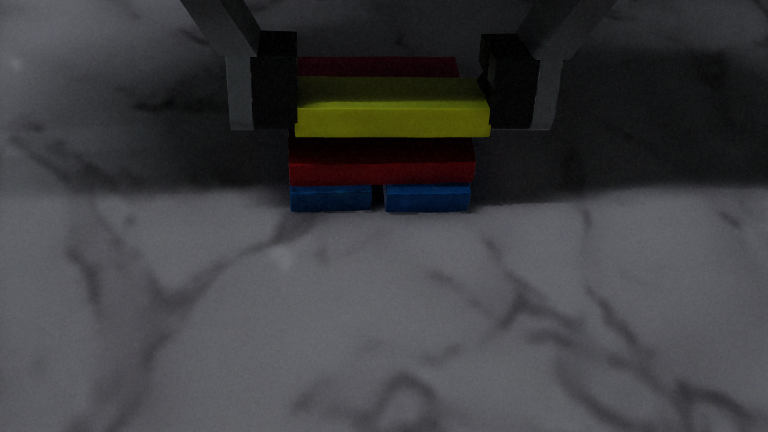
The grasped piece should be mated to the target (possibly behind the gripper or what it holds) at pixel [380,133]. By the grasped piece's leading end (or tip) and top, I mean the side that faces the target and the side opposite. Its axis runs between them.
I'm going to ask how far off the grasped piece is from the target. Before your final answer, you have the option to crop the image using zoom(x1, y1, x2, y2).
zoom(170, 0, 590, 420)
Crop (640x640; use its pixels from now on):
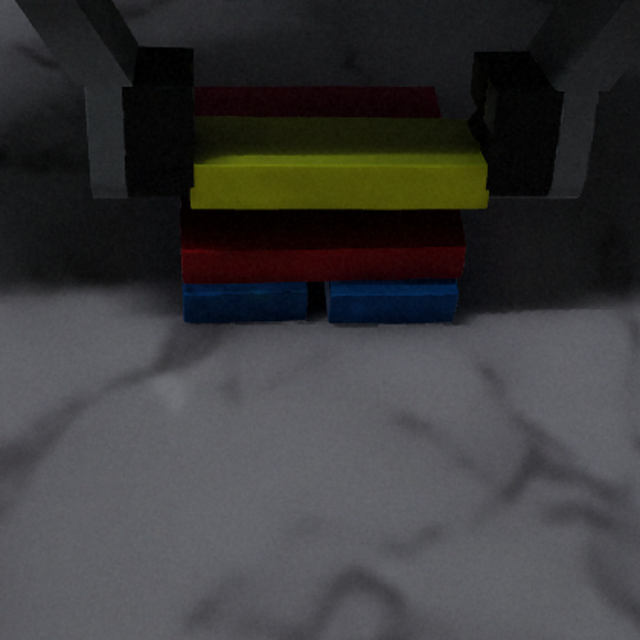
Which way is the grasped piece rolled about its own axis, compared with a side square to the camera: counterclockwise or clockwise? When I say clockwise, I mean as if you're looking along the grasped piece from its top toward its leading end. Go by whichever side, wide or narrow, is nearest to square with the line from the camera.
Counterclockwise
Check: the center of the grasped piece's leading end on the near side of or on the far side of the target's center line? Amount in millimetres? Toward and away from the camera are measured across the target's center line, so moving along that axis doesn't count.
0 mm
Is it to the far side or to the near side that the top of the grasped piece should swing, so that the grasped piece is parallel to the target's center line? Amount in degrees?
19.5° to the near side
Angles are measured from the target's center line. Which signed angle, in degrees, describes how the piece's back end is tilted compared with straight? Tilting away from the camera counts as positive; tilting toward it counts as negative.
+19.5°
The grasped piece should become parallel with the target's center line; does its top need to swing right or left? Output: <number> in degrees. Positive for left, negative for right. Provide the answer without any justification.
-2.0
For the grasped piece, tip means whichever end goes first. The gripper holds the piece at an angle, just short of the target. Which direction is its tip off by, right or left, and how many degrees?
Right, 2.0 degrees
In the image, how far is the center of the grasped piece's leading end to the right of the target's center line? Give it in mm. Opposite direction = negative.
2
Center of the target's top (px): [321, 204]
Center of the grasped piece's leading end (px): [334, 182]
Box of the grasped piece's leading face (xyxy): [189, 157, 488, 210]
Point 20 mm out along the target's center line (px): [328, 102]
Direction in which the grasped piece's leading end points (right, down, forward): [-0.04, 0.86, 0.50]
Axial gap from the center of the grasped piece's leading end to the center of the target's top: 5 mm
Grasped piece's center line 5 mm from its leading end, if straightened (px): [336, 158]
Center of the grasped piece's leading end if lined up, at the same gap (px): [322, 180]
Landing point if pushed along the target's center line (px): [332, 206]
